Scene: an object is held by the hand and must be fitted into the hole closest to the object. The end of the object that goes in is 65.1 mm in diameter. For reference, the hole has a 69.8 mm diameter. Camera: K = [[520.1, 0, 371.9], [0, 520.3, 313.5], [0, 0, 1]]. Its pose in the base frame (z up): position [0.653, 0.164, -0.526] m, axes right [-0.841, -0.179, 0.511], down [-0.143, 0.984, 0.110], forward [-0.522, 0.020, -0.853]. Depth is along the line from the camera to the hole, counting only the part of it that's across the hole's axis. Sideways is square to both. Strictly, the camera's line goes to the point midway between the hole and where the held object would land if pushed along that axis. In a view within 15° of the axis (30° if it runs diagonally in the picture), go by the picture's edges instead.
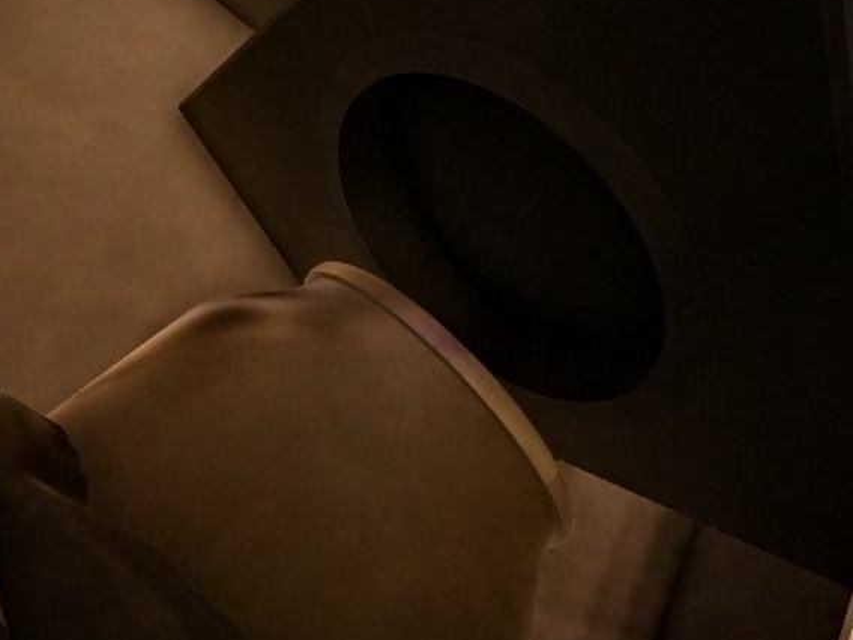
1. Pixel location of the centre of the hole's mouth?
(470, 261)
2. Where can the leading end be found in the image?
(428, 398)
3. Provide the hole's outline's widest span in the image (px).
403
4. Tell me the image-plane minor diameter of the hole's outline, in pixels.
228
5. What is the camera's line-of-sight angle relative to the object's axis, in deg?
75
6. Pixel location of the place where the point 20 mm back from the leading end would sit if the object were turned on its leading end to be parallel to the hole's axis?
(337, 492)
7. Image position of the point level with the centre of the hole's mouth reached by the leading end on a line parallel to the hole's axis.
(524, 298)
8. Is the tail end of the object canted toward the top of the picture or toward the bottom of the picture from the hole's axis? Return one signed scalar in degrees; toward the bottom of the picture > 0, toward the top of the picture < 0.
-2
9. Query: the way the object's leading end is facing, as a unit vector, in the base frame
[-0.68, -0.73, 0.06]
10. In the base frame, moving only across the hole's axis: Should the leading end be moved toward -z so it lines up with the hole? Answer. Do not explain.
yes
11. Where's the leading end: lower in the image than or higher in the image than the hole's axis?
lower
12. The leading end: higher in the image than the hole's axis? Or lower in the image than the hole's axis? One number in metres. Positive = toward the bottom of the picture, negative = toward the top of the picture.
0.012
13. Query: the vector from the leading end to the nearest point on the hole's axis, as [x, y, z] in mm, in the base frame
[5.9, -5.3, -9.0]
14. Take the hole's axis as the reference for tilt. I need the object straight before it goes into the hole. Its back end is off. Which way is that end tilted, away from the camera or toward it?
Away from the camera.
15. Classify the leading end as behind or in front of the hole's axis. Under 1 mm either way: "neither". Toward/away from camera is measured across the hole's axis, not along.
in front
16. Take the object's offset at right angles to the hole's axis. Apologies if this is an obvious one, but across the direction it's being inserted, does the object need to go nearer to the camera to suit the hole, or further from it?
further
